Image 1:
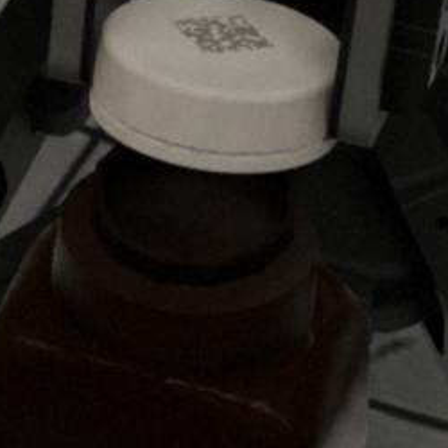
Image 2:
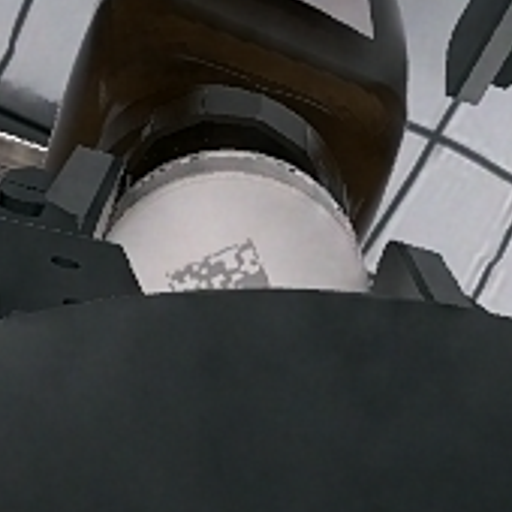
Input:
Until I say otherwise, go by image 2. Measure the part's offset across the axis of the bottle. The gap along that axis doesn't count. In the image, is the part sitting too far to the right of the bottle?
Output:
Yes

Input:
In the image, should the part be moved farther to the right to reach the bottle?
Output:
No

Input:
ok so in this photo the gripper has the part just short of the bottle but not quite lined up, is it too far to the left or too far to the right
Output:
too far to the right

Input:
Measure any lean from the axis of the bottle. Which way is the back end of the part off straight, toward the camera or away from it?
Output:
Toward the camera, by 17°.

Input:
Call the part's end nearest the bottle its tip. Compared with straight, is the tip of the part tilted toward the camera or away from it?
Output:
The tip is tilted 17° away from the camera.

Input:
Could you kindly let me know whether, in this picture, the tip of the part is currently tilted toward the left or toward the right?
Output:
The tip is tilted toward the left.

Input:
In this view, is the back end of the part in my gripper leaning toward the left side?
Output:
No

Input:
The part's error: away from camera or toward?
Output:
Away from the camera.

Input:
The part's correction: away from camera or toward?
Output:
Toward the camera.
